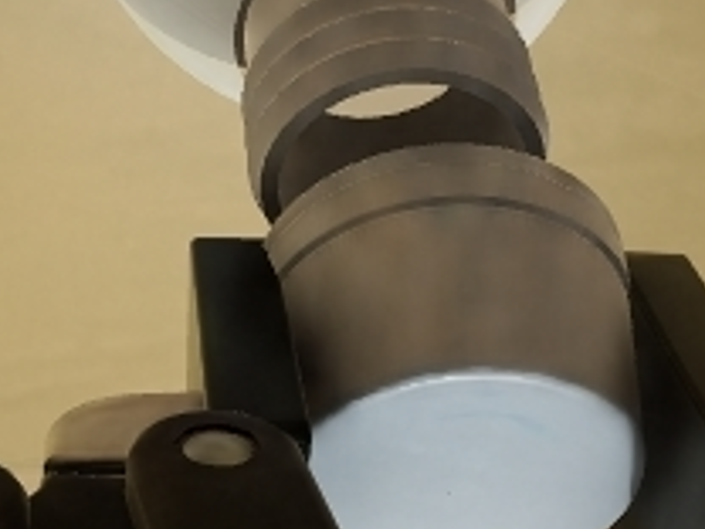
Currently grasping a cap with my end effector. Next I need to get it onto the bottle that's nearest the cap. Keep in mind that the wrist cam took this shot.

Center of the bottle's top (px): (402, 180)
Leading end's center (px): (436, 275)
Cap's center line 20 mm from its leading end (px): (459, 454)
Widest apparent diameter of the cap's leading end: 370 px
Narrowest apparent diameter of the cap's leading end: 248 px
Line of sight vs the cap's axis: 47.6 degrees
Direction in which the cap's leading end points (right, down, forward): [-0.01, -0.73, 0.68]
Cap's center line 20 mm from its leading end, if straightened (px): (469, 448)
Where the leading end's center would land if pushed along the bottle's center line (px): (431, 247)
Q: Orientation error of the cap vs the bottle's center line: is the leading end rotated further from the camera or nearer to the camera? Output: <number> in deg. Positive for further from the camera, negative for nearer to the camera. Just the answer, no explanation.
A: -1.5
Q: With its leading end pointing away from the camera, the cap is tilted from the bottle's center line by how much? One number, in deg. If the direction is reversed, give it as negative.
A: -1.5
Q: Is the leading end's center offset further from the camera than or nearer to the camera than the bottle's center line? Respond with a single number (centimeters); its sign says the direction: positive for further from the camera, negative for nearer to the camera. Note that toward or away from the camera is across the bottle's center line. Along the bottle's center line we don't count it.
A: 0.88
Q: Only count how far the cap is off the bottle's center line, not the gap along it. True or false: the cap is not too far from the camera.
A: False
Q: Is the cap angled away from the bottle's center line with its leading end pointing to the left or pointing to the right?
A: Right
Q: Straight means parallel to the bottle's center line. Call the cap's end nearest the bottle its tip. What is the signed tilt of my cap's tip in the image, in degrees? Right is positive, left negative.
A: 2.6°
